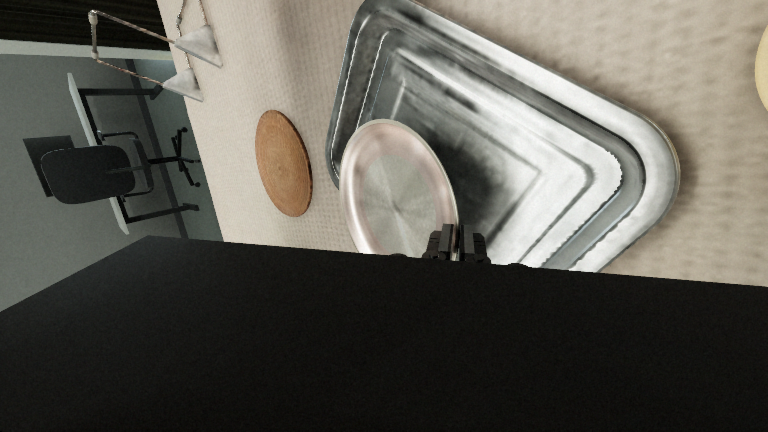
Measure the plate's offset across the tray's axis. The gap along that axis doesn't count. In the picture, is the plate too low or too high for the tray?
It's too low in the picture.
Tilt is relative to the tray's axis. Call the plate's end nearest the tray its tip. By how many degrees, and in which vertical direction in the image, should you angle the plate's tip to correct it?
2° up
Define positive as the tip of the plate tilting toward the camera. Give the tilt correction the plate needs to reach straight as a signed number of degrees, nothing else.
-5
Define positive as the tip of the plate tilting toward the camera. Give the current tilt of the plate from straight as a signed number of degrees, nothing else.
5
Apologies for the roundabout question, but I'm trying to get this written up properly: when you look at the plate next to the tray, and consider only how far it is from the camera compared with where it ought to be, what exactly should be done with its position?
Move it closer to the camera
